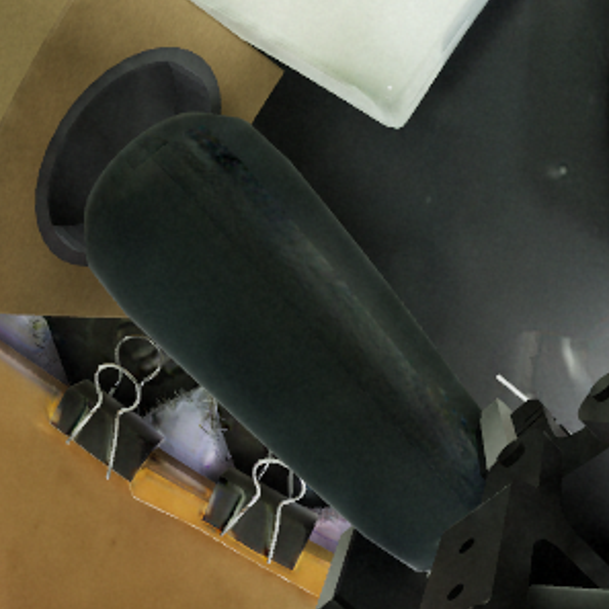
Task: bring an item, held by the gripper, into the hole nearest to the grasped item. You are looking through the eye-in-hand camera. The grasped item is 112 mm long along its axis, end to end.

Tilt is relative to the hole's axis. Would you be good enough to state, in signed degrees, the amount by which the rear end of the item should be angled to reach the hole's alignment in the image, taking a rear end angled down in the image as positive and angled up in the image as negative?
-11°

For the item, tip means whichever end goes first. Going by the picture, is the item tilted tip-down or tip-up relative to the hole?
tip-up

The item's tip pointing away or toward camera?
toward
